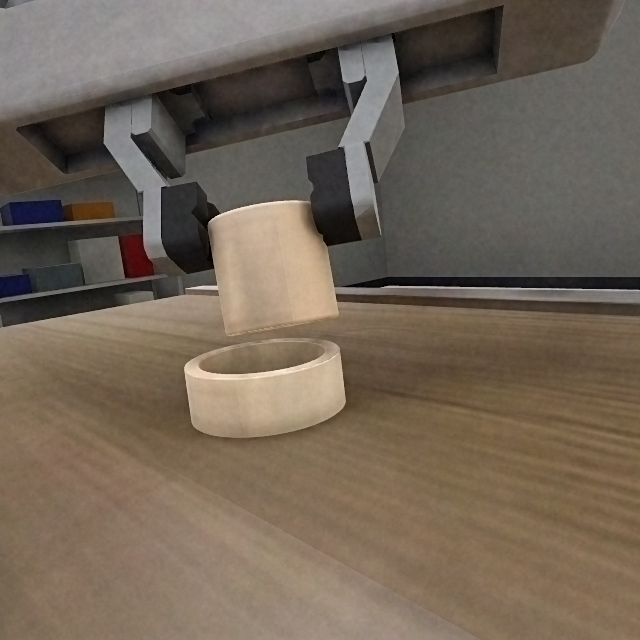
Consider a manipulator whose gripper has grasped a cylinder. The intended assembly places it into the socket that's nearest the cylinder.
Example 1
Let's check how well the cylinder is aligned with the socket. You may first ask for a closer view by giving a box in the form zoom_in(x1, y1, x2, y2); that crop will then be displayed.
zoom_in(100, 180, 400, 480)
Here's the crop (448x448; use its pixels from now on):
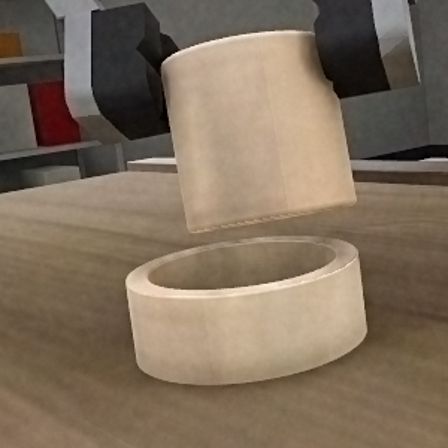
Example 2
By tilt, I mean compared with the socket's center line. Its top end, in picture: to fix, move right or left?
right
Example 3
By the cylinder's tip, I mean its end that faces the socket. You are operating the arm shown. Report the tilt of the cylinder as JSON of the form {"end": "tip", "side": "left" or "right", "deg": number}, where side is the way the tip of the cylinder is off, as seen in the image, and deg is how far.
{"end": "tip", "side": "right", "deg": 3}
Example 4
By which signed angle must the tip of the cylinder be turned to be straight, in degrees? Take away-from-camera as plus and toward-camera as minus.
+11°
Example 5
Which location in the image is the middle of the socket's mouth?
[243, 263]
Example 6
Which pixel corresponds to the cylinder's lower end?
[273, 219]
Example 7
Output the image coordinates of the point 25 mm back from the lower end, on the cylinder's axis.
[248, 76]
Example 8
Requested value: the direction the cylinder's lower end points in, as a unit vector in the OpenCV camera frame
[0.17, 0.99, -0.01]
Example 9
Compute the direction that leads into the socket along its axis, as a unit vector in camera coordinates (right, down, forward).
[0.10, 0.98, 0.17]
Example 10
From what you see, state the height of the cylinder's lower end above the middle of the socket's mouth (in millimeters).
7.2 mm
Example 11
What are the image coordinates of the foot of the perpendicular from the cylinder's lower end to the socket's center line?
[238, 222]
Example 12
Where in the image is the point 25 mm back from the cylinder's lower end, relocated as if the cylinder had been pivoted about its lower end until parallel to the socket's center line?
[256, 72]
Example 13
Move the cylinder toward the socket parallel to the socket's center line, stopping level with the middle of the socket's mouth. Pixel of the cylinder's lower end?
[278, 260]
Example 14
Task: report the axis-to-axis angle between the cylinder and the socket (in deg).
11°
